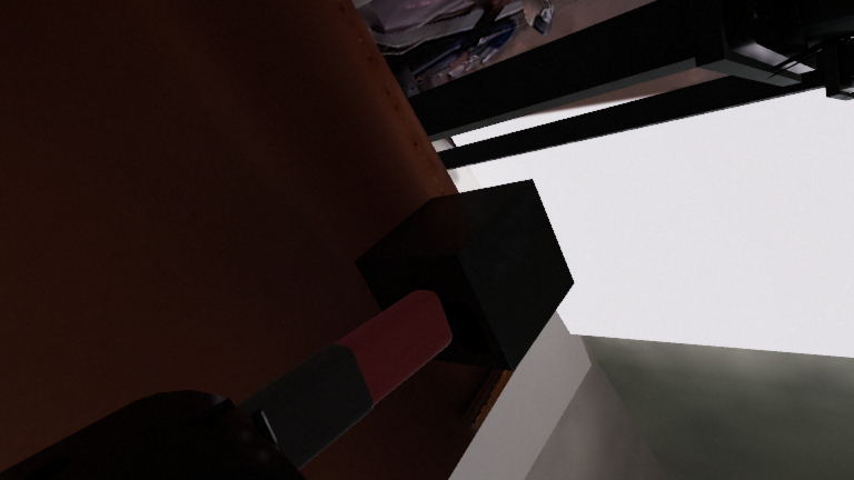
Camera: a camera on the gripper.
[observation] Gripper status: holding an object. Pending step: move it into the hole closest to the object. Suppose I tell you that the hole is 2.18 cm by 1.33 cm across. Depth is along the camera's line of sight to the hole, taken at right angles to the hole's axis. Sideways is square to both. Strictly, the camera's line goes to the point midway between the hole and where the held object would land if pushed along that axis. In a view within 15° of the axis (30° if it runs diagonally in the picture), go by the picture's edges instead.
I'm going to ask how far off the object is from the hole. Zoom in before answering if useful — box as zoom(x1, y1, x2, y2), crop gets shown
zoom(160, 100, 540, 480)
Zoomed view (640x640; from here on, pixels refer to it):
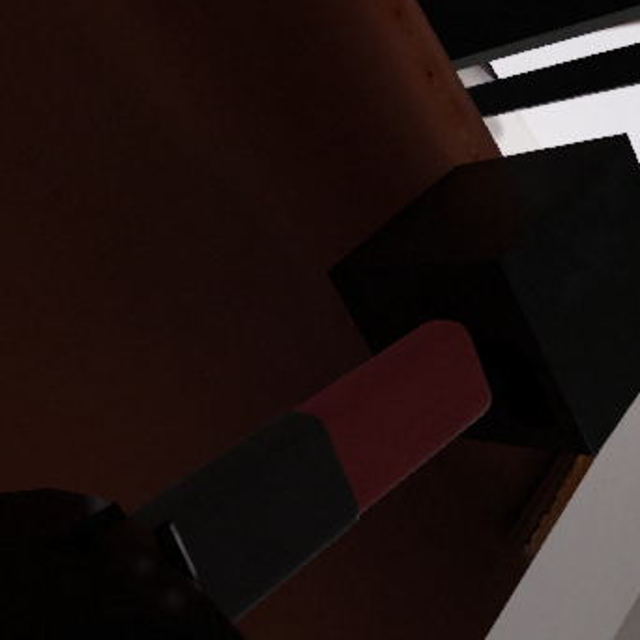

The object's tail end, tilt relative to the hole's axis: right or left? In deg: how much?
left, 8°

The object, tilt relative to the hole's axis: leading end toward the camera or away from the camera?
away

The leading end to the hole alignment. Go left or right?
right

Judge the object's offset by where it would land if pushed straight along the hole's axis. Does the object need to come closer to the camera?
No.

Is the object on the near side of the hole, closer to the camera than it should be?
Yes
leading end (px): (467, 358)
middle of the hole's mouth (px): (516, 385)
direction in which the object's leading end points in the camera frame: [0.67, -0.41, 0.62]
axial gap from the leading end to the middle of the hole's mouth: 5.2 mm
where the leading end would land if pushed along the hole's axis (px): (482, 342)
